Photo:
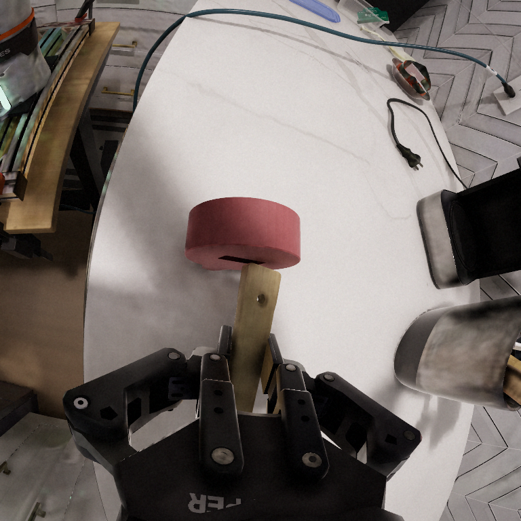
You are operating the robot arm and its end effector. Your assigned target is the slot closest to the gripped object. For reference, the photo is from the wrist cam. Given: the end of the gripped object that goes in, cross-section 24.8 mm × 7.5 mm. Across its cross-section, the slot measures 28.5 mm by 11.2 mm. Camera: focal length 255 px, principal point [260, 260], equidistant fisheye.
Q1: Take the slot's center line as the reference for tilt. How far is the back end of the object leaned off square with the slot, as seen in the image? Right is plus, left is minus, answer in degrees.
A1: -7.0°
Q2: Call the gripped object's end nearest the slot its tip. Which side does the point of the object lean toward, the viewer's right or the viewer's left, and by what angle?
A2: The viewer's right, 7.0°
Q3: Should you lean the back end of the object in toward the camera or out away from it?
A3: away
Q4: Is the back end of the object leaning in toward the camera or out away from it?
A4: toward
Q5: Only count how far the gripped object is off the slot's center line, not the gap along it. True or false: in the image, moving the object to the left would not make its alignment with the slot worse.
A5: True
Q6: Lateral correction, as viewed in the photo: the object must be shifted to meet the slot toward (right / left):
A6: Left
